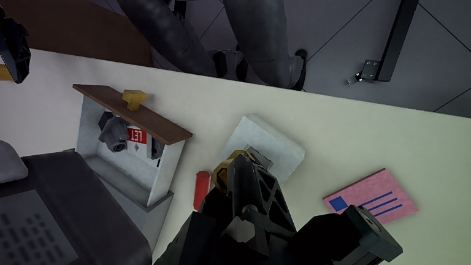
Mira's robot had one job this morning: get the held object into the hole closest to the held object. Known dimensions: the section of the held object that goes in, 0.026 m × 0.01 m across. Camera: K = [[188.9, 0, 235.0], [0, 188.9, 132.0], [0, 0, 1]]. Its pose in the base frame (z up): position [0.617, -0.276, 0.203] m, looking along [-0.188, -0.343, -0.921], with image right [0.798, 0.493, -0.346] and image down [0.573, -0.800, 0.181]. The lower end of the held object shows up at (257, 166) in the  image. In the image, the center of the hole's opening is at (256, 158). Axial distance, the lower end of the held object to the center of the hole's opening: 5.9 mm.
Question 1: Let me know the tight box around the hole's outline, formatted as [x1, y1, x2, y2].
[240, 144, 273, 173]
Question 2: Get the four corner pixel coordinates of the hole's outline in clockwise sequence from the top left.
(247, 144), (273, 162), (265, 173), (240, 155)
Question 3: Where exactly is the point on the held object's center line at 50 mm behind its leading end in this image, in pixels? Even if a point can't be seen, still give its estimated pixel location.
(230, 176)
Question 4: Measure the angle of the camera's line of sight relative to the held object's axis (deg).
23.5 degrees
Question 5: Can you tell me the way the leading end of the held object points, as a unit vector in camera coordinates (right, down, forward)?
[0.47, 0.01, 0.88]
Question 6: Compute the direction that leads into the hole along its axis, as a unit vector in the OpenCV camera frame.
[0.35, -0.18, 0.92]
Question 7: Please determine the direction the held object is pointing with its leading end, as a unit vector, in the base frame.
[0.22, -0.08, -0.97]
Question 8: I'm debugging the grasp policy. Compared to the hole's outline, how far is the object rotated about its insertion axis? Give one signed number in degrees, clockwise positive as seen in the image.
9.0°
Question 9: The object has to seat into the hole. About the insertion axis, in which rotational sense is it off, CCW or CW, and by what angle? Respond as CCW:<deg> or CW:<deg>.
CW:9.0
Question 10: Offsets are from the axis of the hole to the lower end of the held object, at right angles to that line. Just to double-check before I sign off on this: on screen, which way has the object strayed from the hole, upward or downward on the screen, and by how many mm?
Downward, 5 mm
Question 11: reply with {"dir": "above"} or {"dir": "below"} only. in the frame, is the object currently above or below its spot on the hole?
{"dir": "below"}
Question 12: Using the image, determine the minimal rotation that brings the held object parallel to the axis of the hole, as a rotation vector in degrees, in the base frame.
[4, 13, 0]
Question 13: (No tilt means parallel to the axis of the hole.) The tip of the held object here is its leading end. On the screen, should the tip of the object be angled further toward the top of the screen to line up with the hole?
Yes
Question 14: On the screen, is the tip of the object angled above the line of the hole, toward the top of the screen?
No
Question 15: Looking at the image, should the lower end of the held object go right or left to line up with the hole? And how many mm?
left, 3 mm
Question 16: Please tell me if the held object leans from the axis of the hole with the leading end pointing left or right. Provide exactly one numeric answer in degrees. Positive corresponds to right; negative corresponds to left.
8.4
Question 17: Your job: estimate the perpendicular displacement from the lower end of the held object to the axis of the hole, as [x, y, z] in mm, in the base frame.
[-4.7, 2.7, 0.0]
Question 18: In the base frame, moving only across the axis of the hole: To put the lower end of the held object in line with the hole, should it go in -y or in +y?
+y
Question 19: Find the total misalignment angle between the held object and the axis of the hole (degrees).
13.5 degrees
